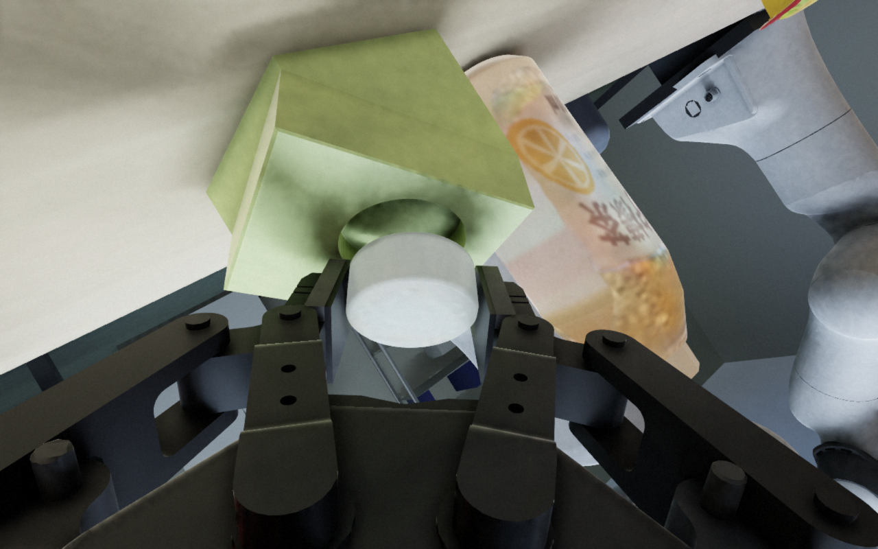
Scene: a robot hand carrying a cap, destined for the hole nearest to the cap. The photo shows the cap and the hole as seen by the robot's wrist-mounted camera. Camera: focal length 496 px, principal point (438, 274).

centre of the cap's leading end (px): (412, 271)
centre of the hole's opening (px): (403, 244)
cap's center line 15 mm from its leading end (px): (412, 312)
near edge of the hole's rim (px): (397, 199)
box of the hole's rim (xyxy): [338, 198, 466, 281]
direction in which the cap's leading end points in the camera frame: [-0.04, -0.80, 0.59]
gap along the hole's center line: 8.3 mm
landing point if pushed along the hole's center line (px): (409, 251)
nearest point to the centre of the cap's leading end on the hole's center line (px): (405, 265)

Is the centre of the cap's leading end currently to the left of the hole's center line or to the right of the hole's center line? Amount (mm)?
right, 1.9 mm

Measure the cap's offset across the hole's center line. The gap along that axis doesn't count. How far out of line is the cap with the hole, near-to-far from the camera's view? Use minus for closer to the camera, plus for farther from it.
+3.8 mm

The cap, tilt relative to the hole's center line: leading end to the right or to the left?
right

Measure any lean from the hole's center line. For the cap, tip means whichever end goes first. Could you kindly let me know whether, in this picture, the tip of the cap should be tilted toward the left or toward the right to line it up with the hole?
The tip should be tilted toward the left.

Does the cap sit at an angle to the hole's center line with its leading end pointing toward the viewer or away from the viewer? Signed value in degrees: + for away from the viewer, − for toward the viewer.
+1
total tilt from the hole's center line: 5°
